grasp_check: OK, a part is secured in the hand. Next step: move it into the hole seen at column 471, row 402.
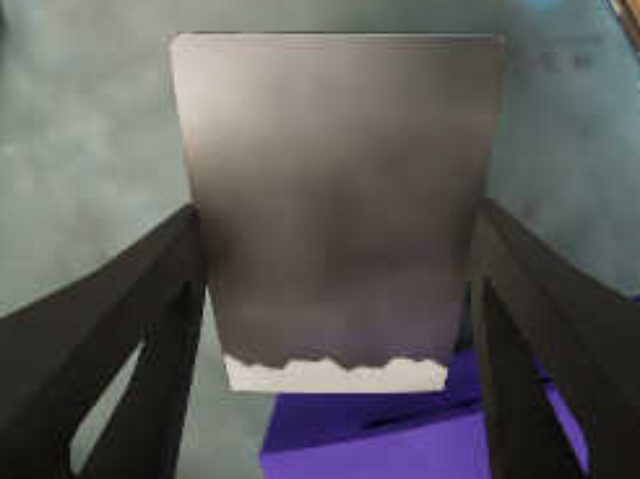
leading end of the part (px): [337, 390]
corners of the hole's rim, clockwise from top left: [361, 423], [575, 367], [579, 372], [361, 430]
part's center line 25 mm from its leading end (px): [337, 329]
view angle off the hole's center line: 61 degrees
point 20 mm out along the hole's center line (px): [454, 329]
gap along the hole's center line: 10 mm
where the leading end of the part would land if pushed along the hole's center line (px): [347, 424]
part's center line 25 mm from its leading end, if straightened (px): [311, 297]
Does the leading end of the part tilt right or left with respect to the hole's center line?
left
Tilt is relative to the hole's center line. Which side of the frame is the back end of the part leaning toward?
Right
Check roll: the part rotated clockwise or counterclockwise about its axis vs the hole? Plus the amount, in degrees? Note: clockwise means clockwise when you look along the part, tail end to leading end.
clockwise, 1 degree
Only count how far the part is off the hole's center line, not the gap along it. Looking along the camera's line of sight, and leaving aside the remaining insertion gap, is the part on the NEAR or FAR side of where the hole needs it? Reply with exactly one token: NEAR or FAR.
FAR
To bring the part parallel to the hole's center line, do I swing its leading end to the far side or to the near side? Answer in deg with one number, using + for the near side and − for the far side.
33
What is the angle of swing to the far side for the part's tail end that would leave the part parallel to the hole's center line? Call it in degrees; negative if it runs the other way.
33
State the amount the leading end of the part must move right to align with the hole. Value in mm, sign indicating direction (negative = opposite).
30
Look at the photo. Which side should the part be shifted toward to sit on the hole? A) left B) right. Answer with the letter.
B
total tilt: 35 degrees
